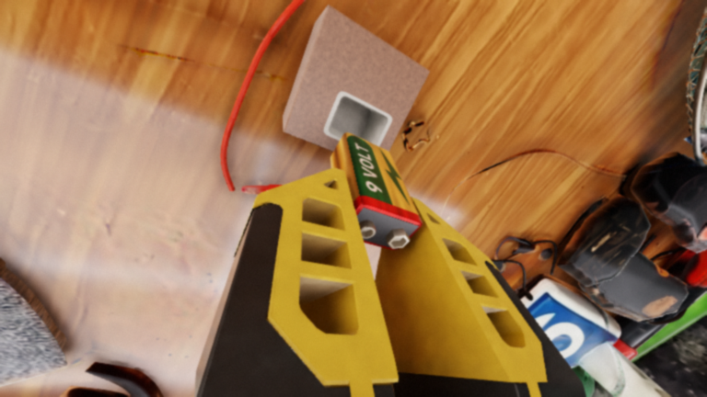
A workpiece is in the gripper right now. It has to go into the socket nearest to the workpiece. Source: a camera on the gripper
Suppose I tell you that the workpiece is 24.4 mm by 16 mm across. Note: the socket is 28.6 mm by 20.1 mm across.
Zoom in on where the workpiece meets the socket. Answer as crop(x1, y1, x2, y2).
crop(220, 10, 470, 260)
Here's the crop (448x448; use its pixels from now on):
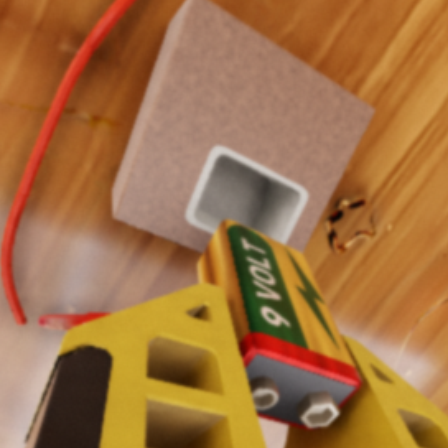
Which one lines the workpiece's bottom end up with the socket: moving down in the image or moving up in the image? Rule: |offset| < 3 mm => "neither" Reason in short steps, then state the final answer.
Leading end at (250, 260), socket at (248, 205)
Gap along the axis ≈ 24.4 mm
Pushed straight in, it lands at (228, 236)
Its miss has a component of 29.5 px down in the image
Scale that way ≈ 3.38 px/mm
Offset = 29.5 / 3.38 = 8.7 mm
Answer: Up
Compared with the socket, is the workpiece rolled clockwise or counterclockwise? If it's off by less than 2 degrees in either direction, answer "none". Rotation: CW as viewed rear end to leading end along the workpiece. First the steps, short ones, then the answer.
Across its leading end, its midline runs from (208, 242) to (290, 278)
Matched to the socket, that would run from (207, 243) to (290, 277)
So it's rolled about 1° clockwise
Answer: none
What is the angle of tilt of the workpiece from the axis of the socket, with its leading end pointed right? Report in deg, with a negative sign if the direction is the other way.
7
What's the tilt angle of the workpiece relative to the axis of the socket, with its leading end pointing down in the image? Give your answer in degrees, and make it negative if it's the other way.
-13
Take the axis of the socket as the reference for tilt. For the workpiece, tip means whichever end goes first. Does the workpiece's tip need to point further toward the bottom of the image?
Yes
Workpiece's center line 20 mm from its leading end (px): (264, 308)
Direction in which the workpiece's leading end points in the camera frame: [-0.13, -0.65, 0.75]
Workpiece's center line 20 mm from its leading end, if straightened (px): (276, 288)
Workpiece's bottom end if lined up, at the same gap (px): (275, 224)
